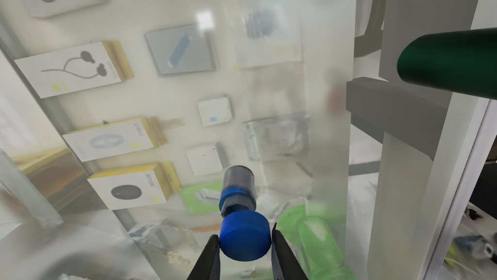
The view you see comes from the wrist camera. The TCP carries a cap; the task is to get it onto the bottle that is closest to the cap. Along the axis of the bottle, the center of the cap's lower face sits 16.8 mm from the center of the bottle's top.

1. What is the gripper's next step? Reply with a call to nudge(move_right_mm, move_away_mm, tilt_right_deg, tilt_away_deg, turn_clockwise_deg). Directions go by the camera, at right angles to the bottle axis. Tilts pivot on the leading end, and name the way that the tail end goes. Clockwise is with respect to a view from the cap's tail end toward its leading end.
nudge(-4.7, 8.1, 1, 1, 0)
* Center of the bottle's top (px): (237, 214)
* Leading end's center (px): (245, 228)
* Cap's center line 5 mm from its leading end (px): (245, 236)
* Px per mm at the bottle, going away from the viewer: 1.2
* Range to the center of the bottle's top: 12.5 cm
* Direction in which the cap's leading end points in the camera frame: [-0.01, -0.42, 0.91]
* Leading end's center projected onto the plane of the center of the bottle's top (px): (245, 204)
